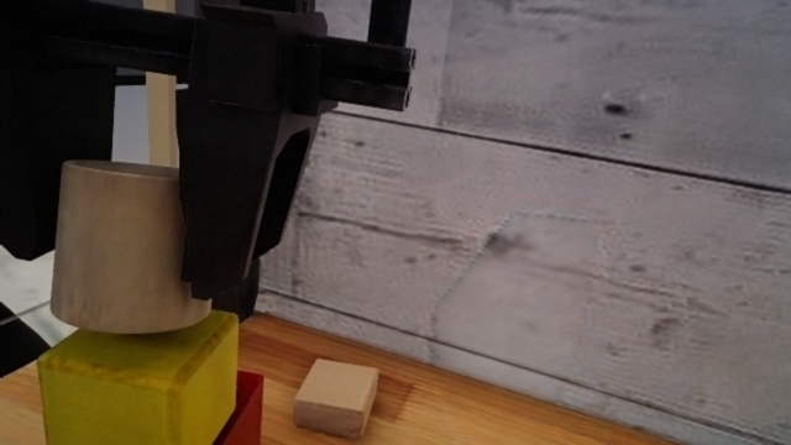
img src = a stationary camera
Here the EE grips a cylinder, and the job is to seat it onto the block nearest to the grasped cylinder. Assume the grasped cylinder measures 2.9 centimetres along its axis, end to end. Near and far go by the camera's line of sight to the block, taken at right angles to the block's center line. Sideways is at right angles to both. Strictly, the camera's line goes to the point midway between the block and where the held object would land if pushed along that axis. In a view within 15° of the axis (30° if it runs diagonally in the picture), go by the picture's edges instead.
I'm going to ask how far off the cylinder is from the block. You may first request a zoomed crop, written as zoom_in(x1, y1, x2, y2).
zoom_in(0, 90, 350, 440)
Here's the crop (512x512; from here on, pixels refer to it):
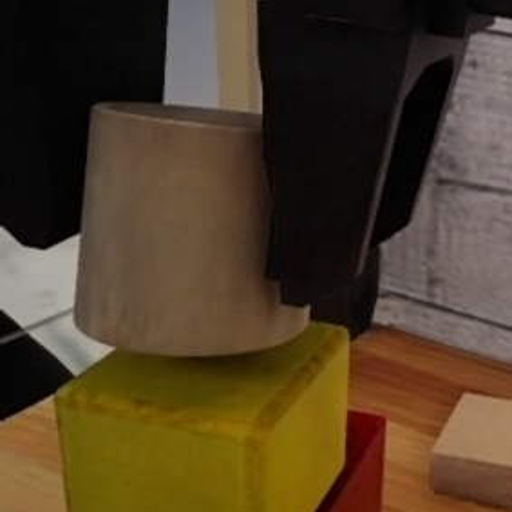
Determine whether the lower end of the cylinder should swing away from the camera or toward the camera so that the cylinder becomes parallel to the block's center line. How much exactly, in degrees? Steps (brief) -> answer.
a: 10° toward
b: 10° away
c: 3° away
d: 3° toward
If it were straight, the cylinder would be seen about 61° from end-on
It's seen about 71° from end-on
Its tail end leans 71 - 61 = 10° away from the camera, so its lower end points toward the camera
So: b
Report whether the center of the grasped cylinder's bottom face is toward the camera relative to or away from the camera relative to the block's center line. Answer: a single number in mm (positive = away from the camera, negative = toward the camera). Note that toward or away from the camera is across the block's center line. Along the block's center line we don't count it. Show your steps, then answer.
Lower end at (198, 319), block at (216, 351)
Gap along the axis ≈ 6.9 mm
Pushed straight on, it lands at (200, 360)
Its miss has a component of 7.0 px toward the camera
Scale that way ≈ 3.68 px/mm
Offset = 7.0 / 3.68 = 1.9 mm
So: -1.9
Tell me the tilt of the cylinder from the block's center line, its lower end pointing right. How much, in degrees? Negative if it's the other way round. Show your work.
Lower end at (198, 319)
20 mm back along its center line: (213, 180)
If it were straight, that would be at (190, 186)
The difference has a component of 23.3 px right
At about 8.36 px/mm, that's 23.3 / 8.36 = 2.8 mm
Its tail end leans asin(2.8 / 20) = 8° that way, so its lower end points left
So: -8
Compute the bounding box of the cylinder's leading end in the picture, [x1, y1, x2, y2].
[72, 288, 307, 358]
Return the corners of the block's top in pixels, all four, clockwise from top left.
(46, 391), (186, 292), (350, 320), (256, 430)
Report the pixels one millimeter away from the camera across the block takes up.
3.6
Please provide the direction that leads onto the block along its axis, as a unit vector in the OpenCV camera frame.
[-0.12, 0.94, 0.33]
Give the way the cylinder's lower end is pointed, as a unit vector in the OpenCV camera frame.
[-0.17, 0.98, 0.12]
